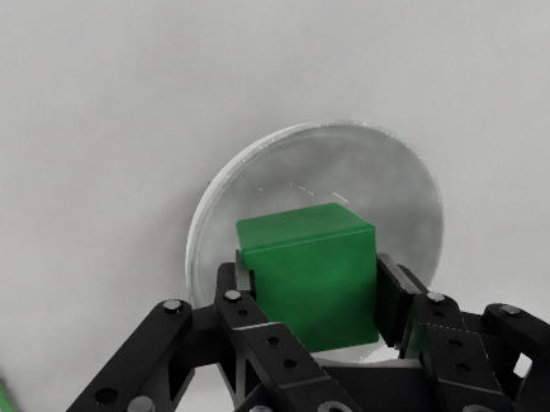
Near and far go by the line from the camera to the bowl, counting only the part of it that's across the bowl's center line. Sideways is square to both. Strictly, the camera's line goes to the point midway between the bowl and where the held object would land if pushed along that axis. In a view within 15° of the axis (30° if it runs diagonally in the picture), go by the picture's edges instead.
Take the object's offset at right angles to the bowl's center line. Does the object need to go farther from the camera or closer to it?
Farther from the camera, by 27.2 mm.
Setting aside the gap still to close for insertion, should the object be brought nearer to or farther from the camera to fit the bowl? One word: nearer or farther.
farther
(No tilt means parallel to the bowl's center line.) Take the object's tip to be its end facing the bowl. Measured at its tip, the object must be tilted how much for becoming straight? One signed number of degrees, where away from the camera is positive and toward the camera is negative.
-12°
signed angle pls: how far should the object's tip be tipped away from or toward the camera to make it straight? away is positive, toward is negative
-12°
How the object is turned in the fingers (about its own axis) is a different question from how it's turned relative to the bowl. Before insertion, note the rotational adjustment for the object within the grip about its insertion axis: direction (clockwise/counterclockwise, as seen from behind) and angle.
Clockwise, 11°
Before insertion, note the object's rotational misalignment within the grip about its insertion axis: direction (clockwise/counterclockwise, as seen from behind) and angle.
Counterclockwise, 11°
